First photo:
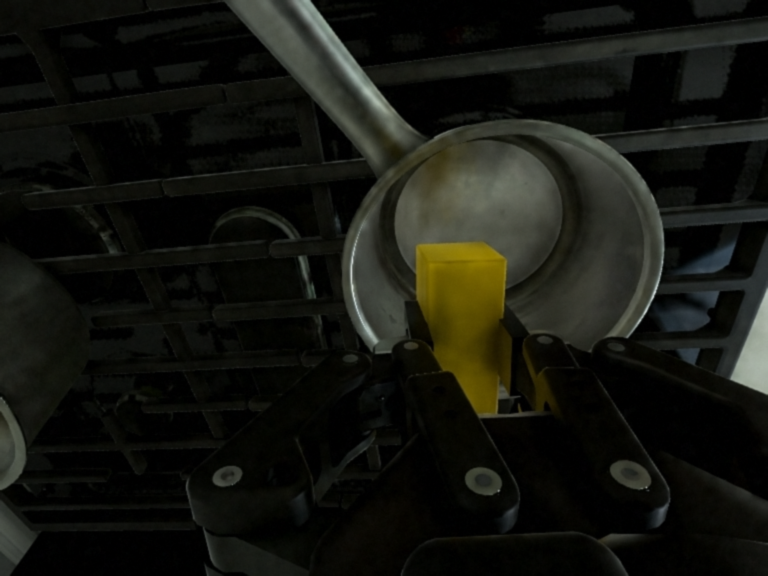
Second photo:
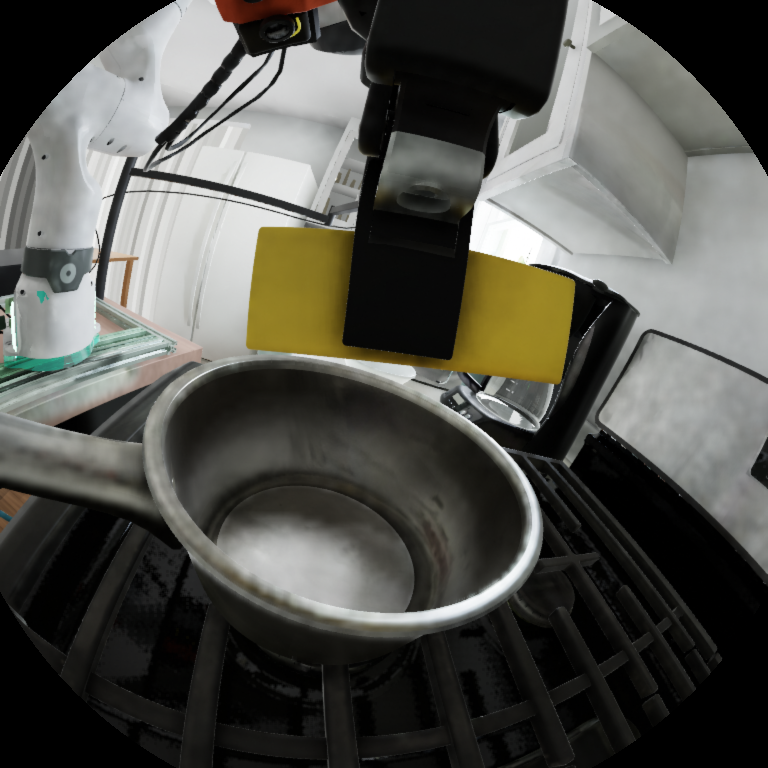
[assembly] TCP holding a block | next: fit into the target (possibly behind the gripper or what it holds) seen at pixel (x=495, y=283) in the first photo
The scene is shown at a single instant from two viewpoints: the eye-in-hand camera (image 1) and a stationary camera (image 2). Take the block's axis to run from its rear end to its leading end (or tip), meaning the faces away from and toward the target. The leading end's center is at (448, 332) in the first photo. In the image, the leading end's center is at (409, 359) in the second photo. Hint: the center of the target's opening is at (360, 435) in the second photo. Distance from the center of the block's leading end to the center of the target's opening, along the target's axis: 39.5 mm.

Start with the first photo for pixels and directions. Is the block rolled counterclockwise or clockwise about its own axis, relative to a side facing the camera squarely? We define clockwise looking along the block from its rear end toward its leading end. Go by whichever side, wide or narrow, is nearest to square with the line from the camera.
clockwise

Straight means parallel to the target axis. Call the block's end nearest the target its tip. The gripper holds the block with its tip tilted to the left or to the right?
The tip is tilted to the left.

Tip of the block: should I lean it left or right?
Right.

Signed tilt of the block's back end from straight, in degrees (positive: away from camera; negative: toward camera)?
-11°

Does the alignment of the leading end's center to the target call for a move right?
yes

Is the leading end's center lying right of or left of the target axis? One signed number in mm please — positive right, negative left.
-25

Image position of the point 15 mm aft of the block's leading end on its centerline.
(456, 348)

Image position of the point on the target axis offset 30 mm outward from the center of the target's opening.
(506, 318)

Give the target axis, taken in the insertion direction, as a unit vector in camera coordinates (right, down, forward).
[0.06, -0.52, 0.85]

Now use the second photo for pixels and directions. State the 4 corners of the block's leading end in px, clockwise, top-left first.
(243, 350), (277, 340), (514, 367), (561, 385)

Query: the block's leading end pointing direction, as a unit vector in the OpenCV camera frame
[-0.12, 0.97, 0.21]

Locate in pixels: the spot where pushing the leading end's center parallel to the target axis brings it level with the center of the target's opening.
(360, 476)

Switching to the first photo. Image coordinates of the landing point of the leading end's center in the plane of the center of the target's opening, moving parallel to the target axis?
(443, 284)
